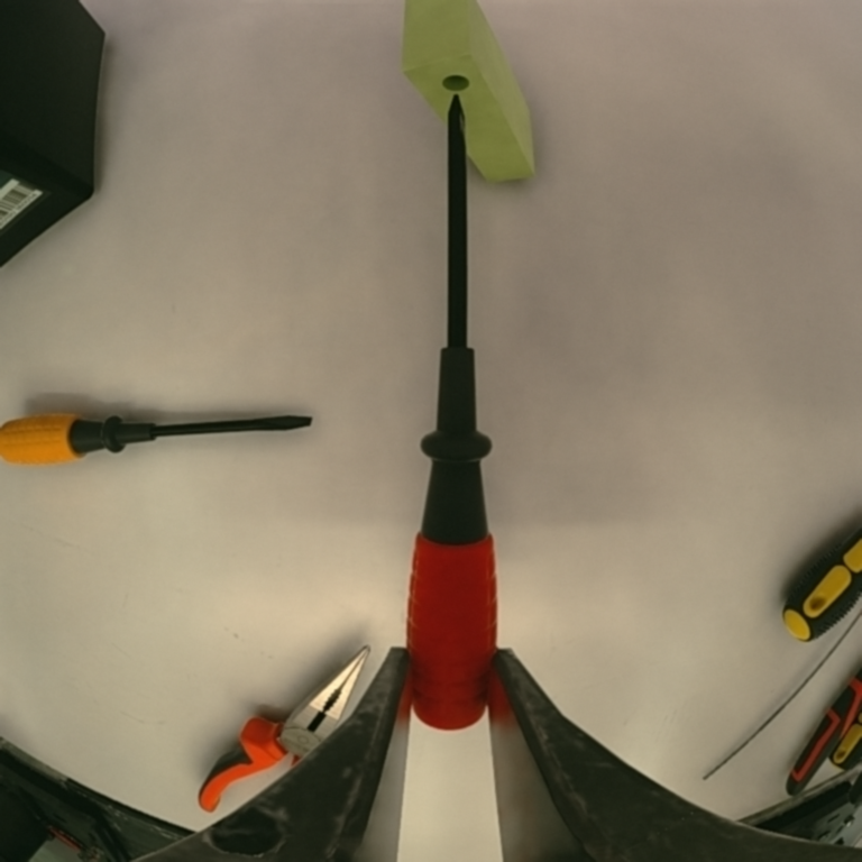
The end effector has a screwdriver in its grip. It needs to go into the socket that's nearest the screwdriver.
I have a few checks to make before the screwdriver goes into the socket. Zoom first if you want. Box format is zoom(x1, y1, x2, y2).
zoom(370, 30, 520, 180)
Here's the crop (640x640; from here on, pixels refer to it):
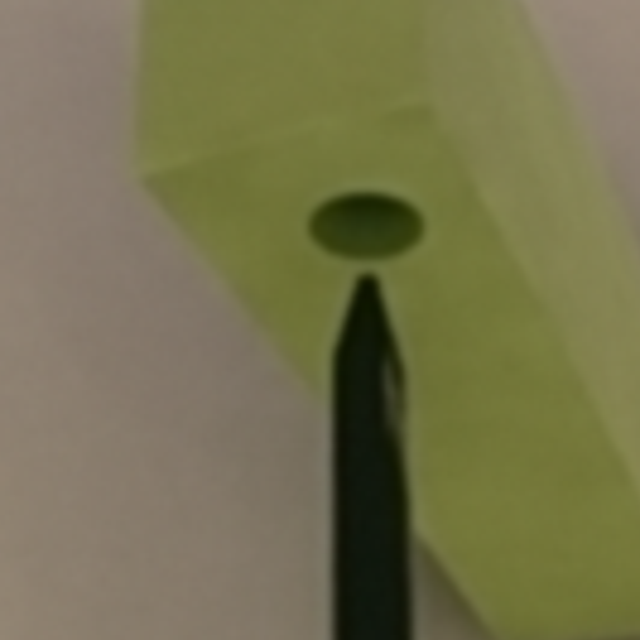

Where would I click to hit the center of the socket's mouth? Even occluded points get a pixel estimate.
(366, 227)

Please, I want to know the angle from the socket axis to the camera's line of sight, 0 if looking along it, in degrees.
49.7 degrees

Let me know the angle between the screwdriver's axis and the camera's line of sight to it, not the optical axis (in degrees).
54.1 degrees

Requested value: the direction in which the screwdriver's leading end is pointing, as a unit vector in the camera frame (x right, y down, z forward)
[0.01, -0.99, -0.12]

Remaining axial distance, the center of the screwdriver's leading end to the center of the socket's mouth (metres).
0.0059 m

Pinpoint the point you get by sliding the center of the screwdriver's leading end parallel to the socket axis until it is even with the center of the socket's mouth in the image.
(366, 208)

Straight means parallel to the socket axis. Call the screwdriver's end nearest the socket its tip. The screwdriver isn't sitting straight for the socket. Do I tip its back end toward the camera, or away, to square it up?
Toward

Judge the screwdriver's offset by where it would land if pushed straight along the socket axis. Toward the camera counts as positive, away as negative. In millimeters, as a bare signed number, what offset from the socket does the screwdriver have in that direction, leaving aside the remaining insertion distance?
1.9

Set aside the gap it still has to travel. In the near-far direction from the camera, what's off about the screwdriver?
It's too near the camera.

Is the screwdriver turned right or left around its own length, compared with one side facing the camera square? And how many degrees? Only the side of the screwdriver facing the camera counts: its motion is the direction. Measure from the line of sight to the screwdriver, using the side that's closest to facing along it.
Left, 20.0 degrees

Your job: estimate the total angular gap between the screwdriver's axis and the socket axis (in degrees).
2.8 degrees
